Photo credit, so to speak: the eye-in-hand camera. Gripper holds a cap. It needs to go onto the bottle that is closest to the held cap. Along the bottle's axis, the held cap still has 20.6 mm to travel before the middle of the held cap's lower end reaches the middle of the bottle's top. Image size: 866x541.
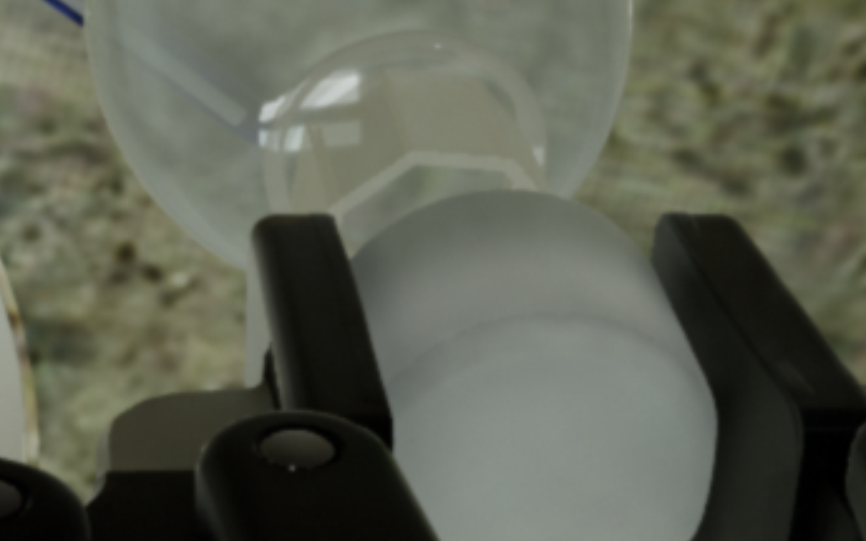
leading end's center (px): (489, 347)
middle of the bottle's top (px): (439, 260)
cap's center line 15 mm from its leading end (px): (525, 452)
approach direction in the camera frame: [-0.08, -0.49, 0.87]
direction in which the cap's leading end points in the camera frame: [-0.06, -0.43, 0.90]
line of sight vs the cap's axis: 33°
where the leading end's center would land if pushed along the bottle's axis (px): (444, 215)
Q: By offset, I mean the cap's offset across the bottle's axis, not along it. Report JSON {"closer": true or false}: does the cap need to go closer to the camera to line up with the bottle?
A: {"closer": false}
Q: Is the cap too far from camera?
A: No
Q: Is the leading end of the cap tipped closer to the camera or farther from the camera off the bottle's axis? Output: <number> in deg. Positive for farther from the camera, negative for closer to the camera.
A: 4
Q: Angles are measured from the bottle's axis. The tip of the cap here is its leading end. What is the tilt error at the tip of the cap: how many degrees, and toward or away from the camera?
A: 4° away from the camera
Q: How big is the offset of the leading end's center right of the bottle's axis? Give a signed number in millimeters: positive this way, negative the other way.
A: 1.7
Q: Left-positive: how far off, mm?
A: -1.7 mm
